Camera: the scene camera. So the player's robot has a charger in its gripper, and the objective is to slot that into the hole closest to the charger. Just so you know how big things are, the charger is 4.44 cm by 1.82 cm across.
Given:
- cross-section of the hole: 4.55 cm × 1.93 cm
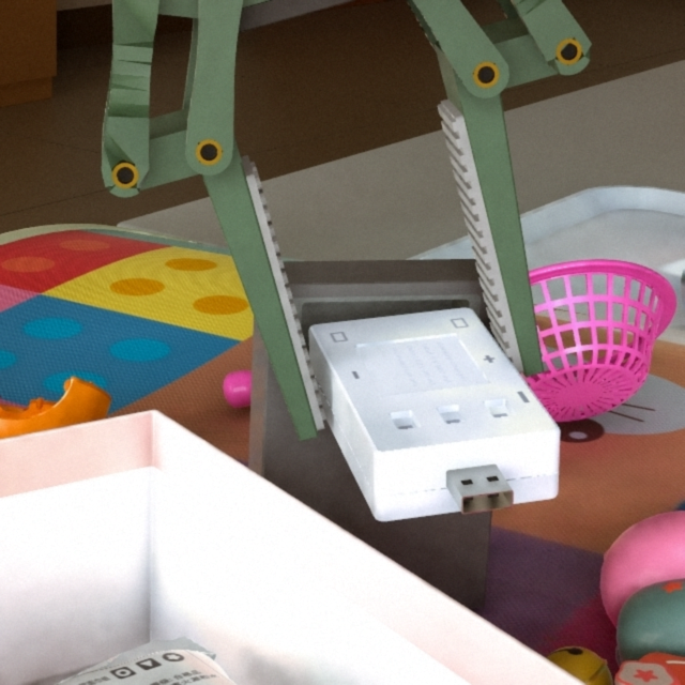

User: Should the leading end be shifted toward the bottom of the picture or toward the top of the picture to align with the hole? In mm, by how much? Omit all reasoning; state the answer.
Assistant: Up, 1.6 mm

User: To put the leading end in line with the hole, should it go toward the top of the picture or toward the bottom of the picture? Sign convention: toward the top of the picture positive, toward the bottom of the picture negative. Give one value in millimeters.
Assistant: 1.6

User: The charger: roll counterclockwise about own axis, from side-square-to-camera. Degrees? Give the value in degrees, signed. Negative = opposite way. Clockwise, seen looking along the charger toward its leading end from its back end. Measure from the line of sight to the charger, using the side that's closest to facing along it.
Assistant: -28

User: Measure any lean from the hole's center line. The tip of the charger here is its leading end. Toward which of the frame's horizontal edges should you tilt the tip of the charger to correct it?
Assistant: Toward the bottom edge

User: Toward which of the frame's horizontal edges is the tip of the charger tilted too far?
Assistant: Toward the top edge

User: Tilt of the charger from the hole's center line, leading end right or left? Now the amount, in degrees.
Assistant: Left, 1 degree

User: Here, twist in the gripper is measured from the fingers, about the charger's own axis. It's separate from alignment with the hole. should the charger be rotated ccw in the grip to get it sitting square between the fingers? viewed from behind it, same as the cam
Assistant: yes

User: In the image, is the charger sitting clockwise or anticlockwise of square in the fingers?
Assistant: clockwise

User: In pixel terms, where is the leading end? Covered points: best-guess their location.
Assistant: [390, 345]

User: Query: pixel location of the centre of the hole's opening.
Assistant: [384, 335]

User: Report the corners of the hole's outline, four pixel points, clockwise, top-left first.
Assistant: [302, 302], [469, 299], [464, 367], [299, 372]

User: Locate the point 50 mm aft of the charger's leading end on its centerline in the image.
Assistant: [442, 431]

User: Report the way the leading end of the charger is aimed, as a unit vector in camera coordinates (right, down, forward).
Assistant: [-0.23, -0.41, 0.88]

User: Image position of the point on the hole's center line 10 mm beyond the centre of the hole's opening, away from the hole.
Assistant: [393, 347]

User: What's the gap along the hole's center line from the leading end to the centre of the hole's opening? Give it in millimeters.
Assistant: 3.9 mm

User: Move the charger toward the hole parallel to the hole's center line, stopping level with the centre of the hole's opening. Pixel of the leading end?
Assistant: [386, 341]

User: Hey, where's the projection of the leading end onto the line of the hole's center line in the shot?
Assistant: [388, 340]
